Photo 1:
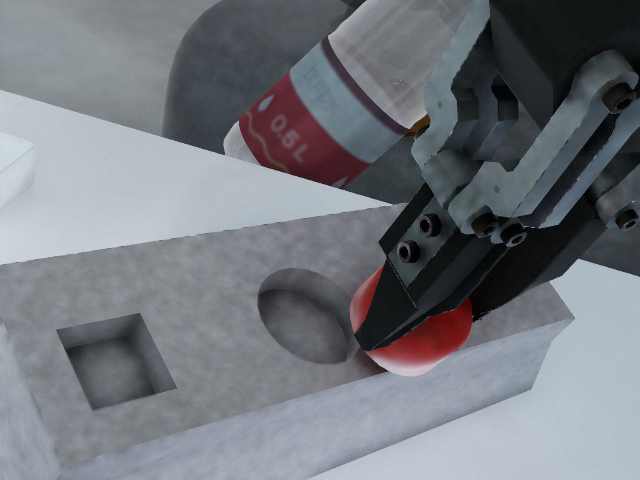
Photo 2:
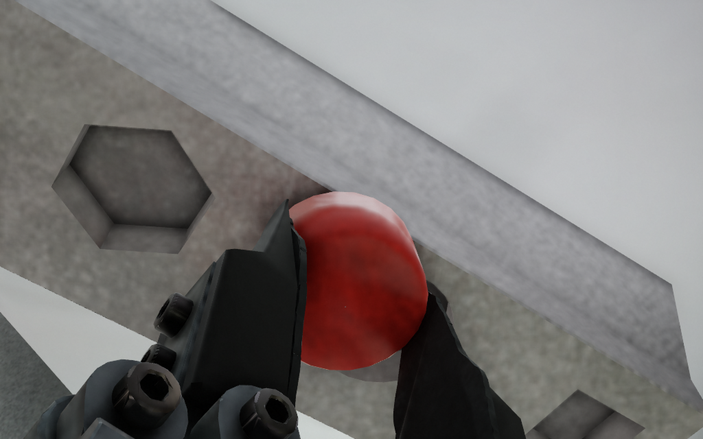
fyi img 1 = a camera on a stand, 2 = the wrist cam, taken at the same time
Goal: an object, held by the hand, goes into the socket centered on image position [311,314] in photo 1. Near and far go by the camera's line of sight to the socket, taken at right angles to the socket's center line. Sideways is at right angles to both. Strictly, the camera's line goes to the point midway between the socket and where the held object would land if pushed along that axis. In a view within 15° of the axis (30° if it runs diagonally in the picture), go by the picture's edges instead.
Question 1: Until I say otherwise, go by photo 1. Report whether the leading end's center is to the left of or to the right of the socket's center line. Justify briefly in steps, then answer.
Leading end at (396, 326), socket at (311, 314)
Gap along the axis ≈ 6.3 mm
Pushed straight in, it lands at (386, 338)
Its miss has a component of 73.5 px to the right
Scale that way ≈ 3.49 px/mm
Offset = 73.5 / 3.49 = 21.1 mm
Answer: Right
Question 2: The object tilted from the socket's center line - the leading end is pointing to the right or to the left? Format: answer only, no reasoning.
Left
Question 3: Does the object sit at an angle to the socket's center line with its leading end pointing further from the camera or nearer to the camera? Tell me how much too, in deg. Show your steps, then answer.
If it were straight, the object would be seen about 48° from end-on
It's seen about 44° from end-on
Its rear end leans 48 - 44 = 4° nearer to the camera, so its leading end points further from the camera
Answer: 4 degrees further
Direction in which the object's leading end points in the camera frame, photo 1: [-0.48, 0.51, 0.71]
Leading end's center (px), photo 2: (339, 262)
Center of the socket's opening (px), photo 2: (381, 328)
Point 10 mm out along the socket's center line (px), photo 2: (382, 357)
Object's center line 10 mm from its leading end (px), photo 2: (342, 286)
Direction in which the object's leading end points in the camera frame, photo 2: [-0.08, -0.41, 0.91]
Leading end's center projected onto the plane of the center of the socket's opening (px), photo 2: (339, 245)
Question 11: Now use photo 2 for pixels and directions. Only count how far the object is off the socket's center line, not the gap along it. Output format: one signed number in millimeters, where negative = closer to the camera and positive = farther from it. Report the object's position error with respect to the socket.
-22.5
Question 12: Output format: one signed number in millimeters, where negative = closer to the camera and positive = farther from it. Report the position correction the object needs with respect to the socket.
22.5
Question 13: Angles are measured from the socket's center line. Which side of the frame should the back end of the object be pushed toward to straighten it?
Left
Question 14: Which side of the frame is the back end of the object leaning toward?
Right
